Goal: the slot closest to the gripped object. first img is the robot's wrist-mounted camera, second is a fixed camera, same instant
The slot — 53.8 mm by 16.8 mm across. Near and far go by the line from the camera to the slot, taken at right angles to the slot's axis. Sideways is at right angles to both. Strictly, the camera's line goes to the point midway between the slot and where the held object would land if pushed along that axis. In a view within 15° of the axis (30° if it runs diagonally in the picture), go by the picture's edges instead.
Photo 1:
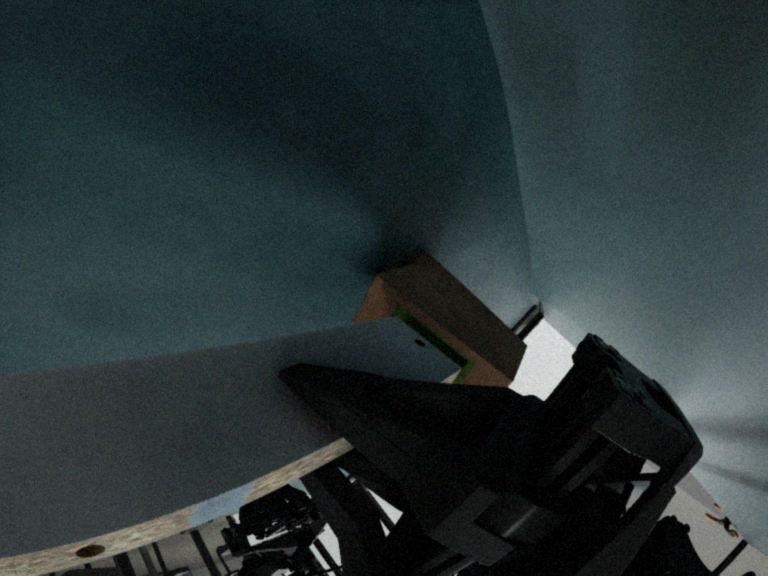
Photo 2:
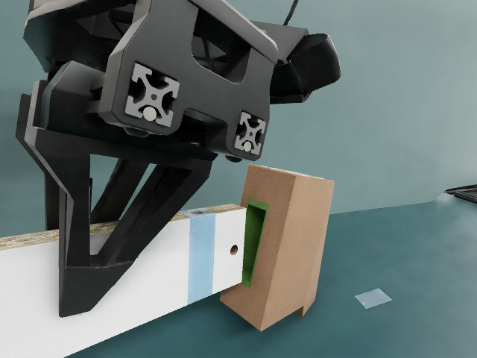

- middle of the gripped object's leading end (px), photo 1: [422, 351]
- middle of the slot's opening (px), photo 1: [428, 344]
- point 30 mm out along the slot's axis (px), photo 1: [407, 361]
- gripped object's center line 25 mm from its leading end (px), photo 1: [399, 359]
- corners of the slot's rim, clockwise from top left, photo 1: [402, 309], [468, 361], [454, 379], [391, 328]
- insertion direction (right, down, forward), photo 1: [0.51, -0.19, 0.84]
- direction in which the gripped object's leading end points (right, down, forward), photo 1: [0.58, -0.03, 0.82]
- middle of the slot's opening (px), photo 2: [249, 242]
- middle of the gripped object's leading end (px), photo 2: [236, 242]
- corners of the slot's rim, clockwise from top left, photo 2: [248, 204], [266, 210], [250, 282], [233, 271]
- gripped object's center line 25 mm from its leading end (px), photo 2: [207, 250]
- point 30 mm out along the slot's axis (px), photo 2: [220, 247]
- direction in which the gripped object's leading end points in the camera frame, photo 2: [0.74, -0.05, 0.67]
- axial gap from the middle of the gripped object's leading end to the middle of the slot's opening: 13 mm
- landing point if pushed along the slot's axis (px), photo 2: [248, 240]
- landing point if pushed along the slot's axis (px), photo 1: [430, 344]
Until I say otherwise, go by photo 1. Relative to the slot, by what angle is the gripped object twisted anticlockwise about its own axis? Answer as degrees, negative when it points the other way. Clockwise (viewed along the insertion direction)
4
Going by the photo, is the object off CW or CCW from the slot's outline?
It's off 4° CCW.
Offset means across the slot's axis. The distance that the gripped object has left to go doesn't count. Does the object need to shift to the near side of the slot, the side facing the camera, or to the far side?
far
